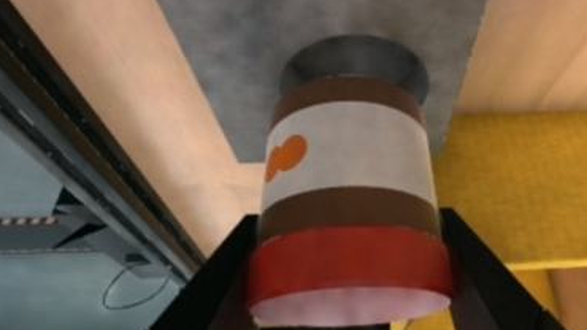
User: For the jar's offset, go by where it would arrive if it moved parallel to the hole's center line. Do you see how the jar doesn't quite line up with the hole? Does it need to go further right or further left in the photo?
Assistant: It needs to go further right.
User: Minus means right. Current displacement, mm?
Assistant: 2.4 mm
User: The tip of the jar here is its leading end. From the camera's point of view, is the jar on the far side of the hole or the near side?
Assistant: The far side
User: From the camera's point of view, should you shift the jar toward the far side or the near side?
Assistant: The near side
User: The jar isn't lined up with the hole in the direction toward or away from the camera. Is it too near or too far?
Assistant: Too far
